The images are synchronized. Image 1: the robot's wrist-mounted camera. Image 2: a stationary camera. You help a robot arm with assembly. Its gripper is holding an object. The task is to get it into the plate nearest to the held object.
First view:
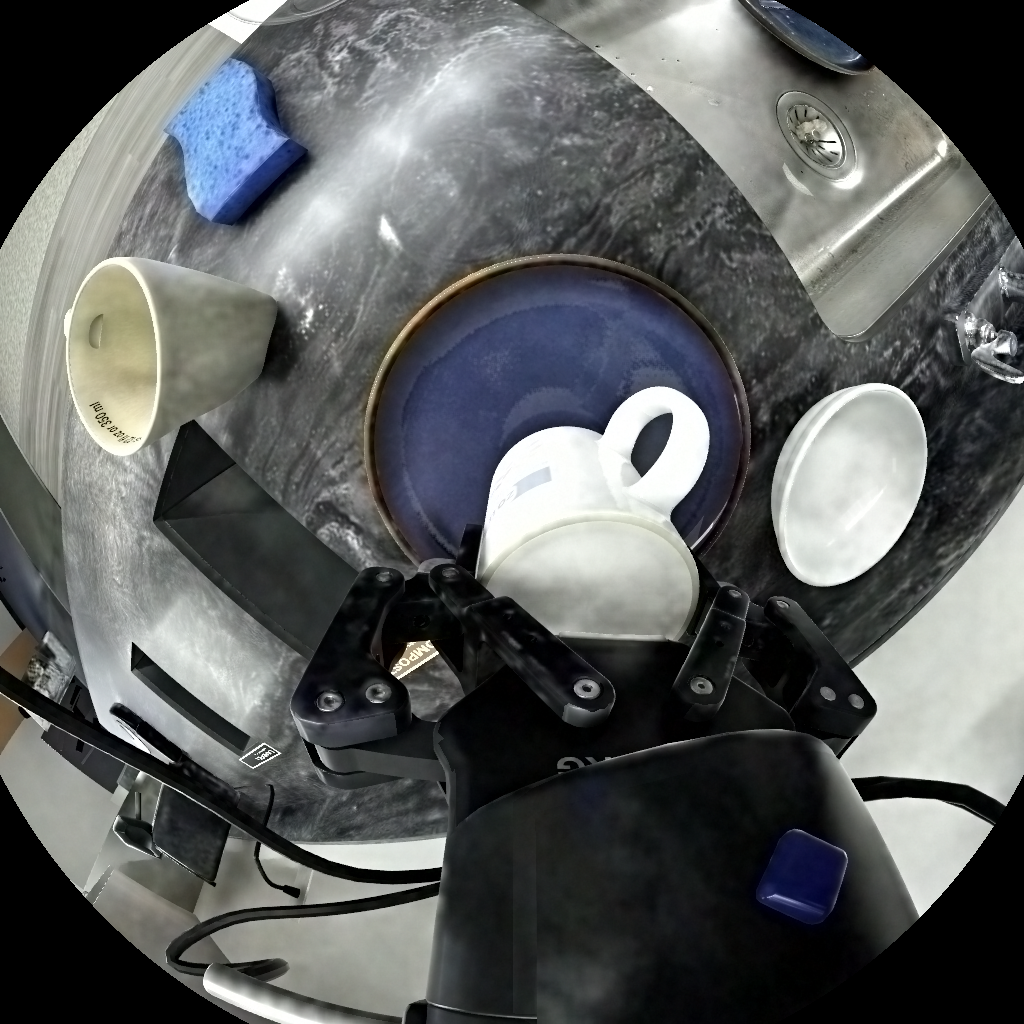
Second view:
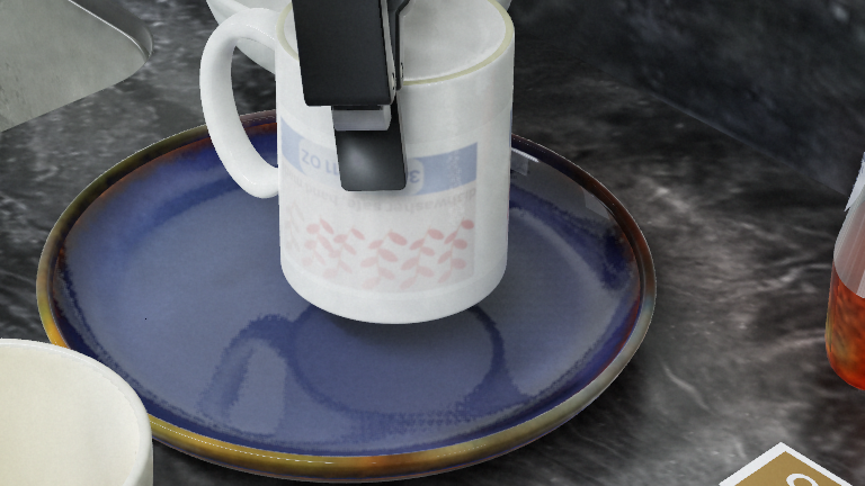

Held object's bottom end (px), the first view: (564, 497)
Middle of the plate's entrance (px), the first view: (563, 469)
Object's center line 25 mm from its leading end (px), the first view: (569, 519)
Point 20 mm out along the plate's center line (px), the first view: (566, 484)
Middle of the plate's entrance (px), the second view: (348, 263)
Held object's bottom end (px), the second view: (393, 260)
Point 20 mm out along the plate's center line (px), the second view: (348, 217)
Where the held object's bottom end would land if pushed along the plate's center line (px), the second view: (393, 262)
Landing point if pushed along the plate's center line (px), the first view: (564, 496)
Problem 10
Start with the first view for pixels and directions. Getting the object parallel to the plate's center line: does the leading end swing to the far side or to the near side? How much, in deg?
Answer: 0 degrees
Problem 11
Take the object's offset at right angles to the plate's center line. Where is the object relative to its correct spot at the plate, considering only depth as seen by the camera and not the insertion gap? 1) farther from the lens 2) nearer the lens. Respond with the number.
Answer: 1
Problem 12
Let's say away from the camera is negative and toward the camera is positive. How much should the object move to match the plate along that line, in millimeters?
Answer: +16.2 mm
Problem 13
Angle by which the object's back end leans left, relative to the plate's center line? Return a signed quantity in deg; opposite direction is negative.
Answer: -1
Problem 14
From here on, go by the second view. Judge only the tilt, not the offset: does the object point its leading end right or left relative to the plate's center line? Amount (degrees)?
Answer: 0 degrees
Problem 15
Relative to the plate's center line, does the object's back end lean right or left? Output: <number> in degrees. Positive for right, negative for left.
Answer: 0
